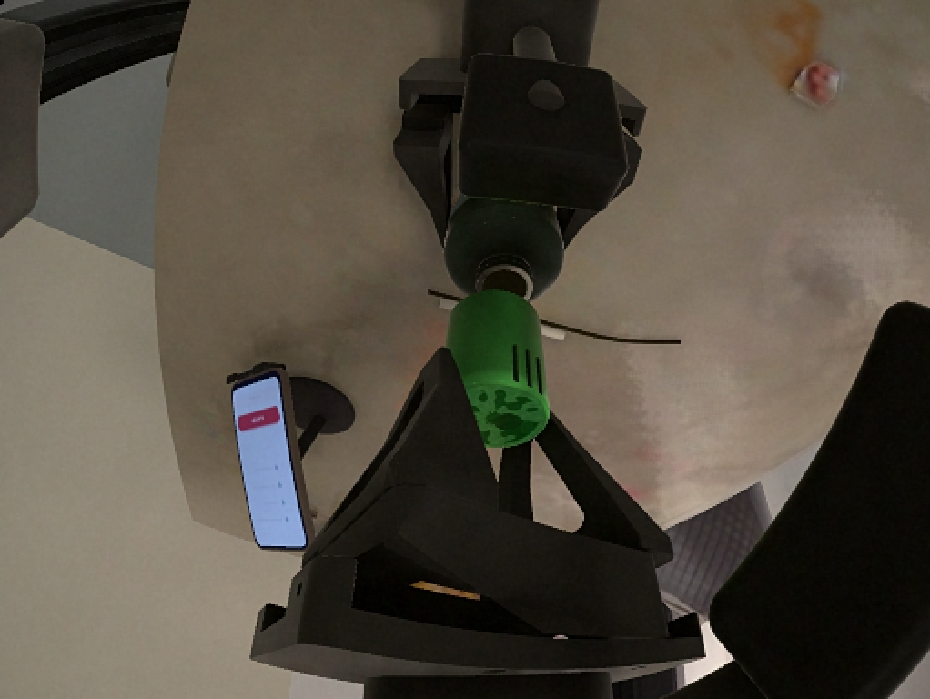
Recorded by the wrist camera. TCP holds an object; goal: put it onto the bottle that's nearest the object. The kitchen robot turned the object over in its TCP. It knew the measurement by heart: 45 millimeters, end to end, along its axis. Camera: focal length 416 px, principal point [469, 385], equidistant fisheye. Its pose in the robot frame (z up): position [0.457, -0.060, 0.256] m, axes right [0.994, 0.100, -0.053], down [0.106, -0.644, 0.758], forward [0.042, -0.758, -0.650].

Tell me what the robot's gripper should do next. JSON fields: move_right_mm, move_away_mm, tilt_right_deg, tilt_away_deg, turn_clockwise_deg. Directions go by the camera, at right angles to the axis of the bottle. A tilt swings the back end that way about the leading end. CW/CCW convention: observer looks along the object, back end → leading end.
{"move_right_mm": 4.5, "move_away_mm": 1.9, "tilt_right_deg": 0, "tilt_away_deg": 0, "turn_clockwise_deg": 0}
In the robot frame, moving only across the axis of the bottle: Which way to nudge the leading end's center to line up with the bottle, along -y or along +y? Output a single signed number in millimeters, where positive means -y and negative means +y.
1.2
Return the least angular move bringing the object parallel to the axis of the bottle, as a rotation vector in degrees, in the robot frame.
[0, 0, 0]
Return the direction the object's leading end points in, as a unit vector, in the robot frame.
[-0.01, -0.01, -1.00]
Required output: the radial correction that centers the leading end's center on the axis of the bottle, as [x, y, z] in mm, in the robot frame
[4.7, -1.2, 0.0]
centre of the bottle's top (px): [504, 289]
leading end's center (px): [494, 326]
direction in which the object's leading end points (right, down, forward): [0.05, -0.76, 0.65]
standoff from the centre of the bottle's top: 27.6 mm
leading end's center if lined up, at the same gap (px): [505, 330]
